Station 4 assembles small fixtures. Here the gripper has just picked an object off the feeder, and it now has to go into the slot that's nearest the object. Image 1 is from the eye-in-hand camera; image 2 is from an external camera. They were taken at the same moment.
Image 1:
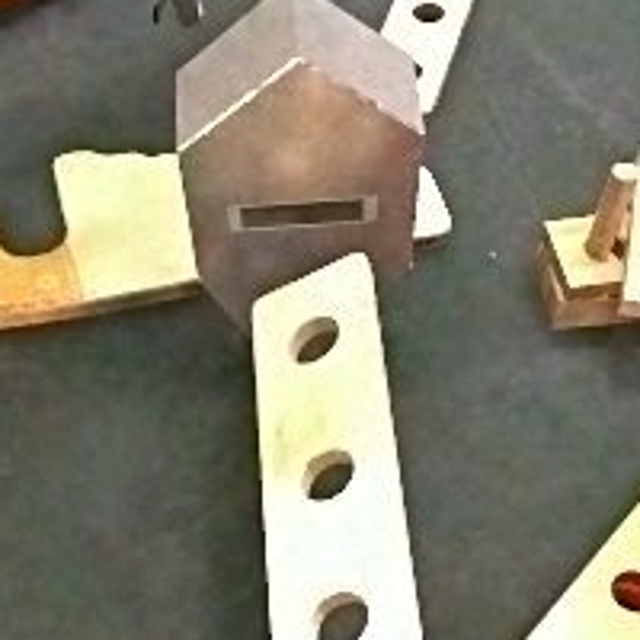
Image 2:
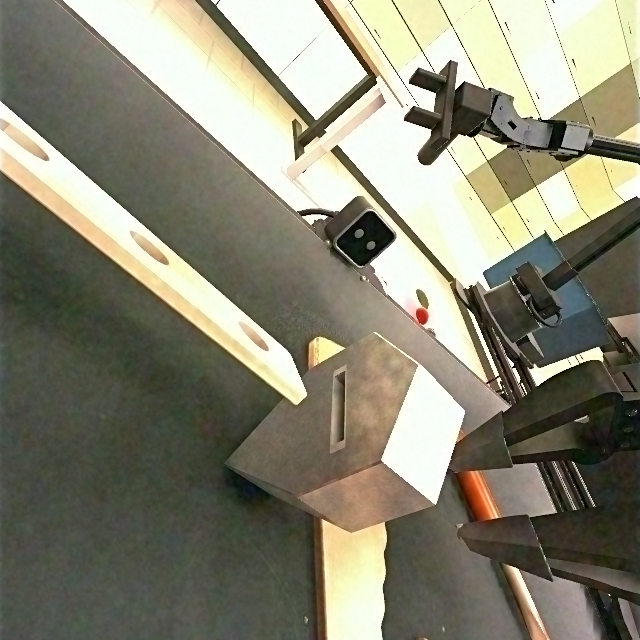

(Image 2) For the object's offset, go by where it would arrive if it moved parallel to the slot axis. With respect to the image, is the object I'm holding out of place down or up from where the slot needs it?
down
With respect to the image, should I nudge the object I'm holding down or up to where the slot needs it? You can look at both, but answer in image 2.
up
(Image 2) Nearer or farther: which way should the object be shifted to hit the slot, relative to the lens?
Nearer
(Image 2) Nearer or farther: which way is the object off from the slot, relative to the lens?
Farther
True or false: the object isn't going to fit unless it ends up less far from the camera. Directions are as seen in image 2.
True
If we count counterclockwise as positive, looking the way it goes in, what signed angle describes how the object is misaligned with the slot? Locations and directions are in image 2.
23°
